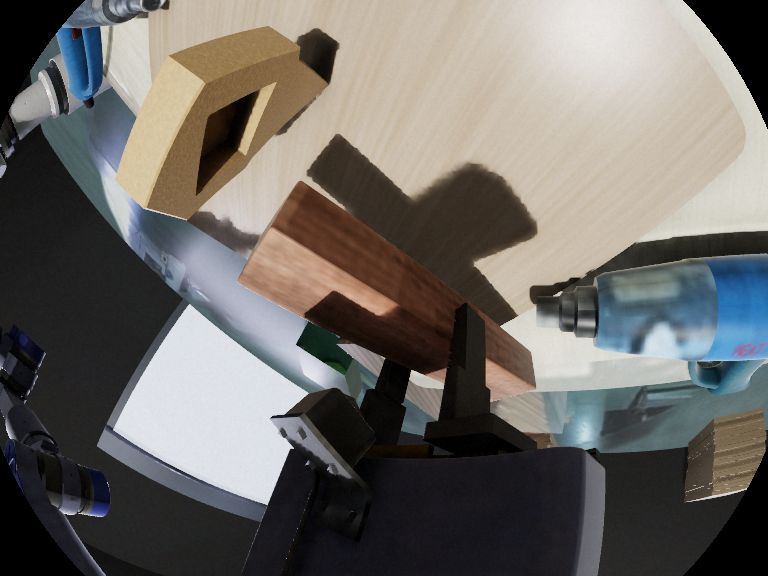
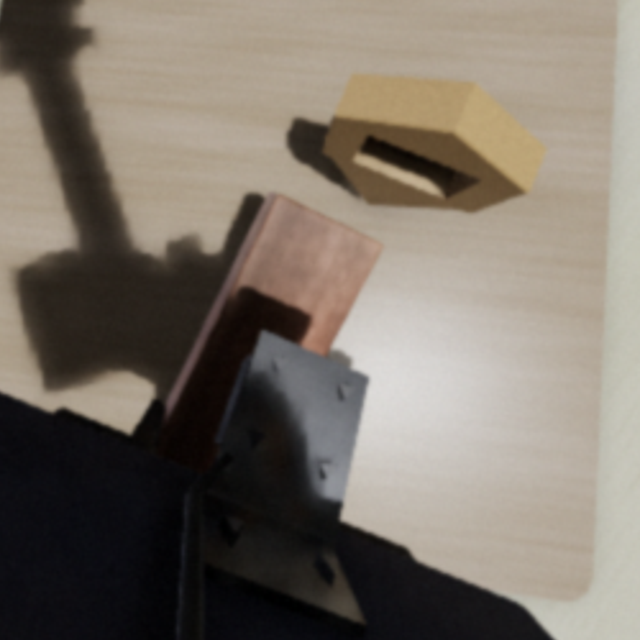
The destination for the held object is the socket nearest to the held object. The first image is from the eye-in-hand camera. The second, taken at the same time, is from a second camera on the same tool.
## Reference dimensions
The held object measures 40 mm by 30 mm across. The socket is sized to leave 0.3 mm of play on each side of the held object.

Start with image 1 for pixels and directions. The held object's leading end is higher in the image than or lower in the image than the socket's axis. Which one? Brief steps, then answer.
Leading end at (264, 231), socket at (231, 139)
Gap along the axis ≈ 30.1 mm
Pushed straight in, it lands at (210, 186)
Its miss has a component of 48.9 px toward the bottom of the picture
Scale that way ≈ 2.7 px/mm
Offset = 48.9 / 2.7 = 18.1 mm
Answer: Lower
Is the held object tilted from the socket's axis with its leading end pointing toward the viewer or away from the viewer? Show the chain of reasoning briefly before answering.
If it were straight, the held object would be seen about 84° from end-on
It's seen about 92° from end-on
Its back end leans 92 - 84 = 8° away from the viewer, so its leading end points toward the viewer
Answer: Toward
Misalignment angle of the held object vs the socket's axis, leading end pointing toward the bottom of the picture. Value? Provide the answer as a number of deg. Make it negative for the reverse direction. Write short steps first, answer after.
Leading end at (264, 231)
50 mm back along its center line: (362, 291)
If it were straight, that would be at (359, 306)
The difference has a component of 13.7 px toward the top of the picture
At about 2.28 px/mm, that's 13.7 / 2.28 = 6.0 mm
Its back end leans asin(6.0 / 50) = 7° that way, so its leading end points toward the bottom of the picture
Answer: 7
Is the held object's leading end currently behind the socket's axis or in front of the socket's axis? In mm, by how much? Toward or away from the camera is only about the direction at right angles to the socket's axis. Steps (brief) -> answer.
Image 1: leading end at (264, 231), socket at (231, 139)
Image 2: leading end at (322, 215), socket at (410, 169)
Let g be the gap along the axis, d the offset away from image 1's camera, and s the offset downward in image 1
s ≈ 18.1 mm
In image 1 it looks 33.3 mm out along the axis: 0.92 g + 0.38 d - 0.03 s = 33.3
In image 2 it looks -21.9 mm across the axis (right is positive): -0.92 d - 0.4 s = -21.9
Solving: g = 30.2 mm, d = 15.9 mm
Answer: 15.9 mm behind
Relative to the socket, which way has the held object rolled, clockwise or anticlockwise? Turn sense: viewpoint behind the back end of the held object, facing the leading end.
Clockwise
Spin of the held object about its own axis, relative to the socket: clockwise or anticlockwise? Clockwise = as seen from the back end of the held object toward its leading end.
Clockwise
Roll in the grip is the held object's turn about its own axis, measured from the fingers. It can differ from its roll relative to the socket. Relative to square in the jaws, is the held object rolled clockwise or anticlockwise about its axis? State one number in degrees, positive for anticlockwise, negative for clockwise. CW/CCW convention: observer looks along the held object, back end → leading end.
-2
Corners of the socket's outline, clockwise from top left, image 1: (208, 116), (277, 81), (246, 154), (195, 196)
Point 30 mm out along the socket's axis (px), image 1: (292, 190)
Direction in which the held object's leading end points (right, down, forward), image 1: [-0.75, -0.47, -0.47]
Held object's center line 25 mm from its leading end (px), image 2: (291, 276)
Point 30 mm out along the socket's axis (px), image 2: (379, 242)
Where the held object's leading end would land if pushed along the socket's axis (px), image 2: (355, 140)
